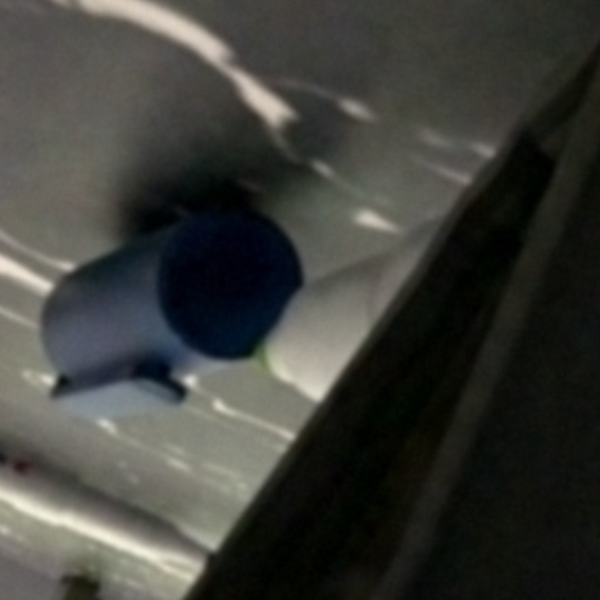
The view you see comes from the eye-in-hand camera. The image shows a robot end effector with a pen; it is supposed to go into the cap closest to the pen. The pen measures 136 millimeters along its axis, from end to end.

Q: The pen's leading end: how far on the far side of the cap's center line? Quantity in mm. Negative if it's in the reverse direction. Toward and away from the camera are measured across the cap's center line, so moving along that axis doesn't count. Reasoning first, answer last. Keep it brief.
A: Leading end at (262, 357), cap at (232, 283)
Gap along the axis ≈ 2.2 mm
Pushed straight in, it lands at (253, 359)
Its miss has a component of 2.7 px further from the camera
Scale that way ≈ 13.91 px/mm
Offset = 2.7 / 13.91 = 0.2 mm
=> +0.2
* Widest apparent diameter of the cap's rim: 135 px
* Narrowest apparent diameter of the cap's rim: 127 px
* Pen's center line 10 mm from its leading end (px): (306, 347)
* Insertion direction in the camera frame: [-0.40, 0.28, 0.87]
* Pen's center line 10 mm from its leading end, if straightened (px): (308, 347)
